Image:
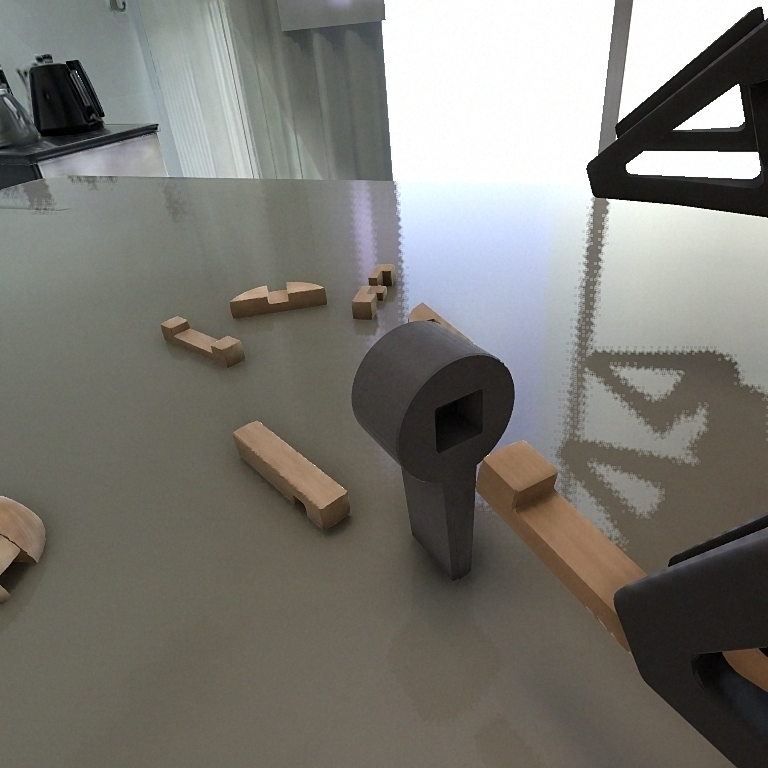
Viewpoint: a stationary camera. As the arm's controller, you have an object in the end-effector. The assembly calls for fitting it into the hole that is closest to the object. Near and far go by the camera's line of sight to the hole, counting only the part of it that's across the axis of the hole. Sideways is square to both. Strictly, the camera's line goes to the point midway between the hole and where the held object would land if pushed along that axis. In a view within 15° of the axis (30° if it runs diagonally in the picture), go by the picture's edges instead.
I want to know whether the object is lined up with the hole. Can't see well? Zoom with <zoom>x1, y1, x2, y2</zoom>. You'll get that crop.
<zoom>380, 350, 670, 640</zoom>
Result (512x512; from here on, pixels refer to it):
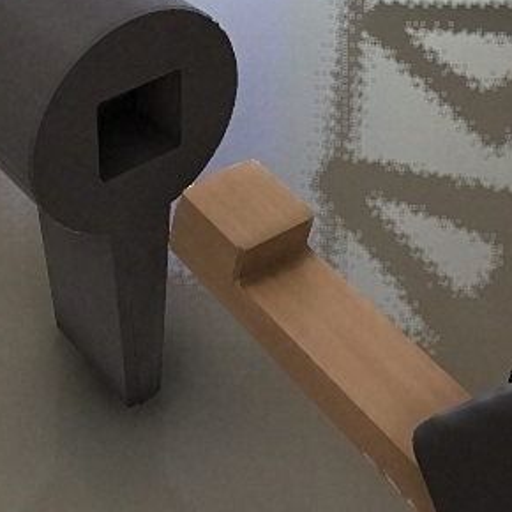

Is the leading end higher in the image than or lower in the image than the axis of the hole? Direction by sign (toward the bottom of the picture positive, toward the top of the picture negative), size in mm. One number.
2

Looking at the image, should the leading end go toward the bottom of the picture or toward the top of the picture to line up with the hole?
up

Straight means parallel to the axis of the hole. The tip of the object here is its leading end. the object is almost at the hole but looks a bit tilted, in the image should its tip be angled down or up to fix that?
its tip should be angled down.

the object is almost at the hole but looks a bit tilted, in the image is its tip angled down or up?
its tip is angled up.

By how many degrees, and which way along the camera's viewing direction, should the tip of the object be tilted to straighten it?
6° away from the camera

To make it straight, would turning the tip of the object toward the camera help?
No

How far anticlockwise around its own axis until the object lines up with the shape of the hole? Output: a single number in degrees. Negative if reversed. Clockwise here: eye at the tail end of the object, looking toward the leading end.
3

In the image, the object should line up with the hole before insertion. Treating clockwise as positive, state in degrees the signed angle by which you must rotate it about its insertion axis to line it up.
-3°

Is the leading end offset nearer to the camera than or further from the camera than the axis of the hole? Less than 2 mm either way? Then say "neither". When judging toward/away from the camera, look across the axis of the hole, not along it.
neither

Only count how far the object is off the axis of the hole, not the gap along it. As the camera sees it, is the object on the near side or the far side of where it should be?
the near side
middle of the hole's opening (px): (140, 126)
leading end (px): (204, 197)
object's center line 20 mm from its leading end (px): (326, 315)
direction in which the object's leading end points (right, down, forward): [-0.52, -0.54, 0.67]
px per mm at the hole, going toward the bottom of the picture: 7.6
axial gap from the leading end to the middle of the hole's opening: 16 mm
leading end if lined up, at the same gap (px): (220, 188)
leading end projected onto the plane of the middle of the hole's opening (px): (125, 133)
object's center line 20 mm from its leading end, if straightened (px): (330, 298)
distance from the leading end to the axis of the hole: 2 mm
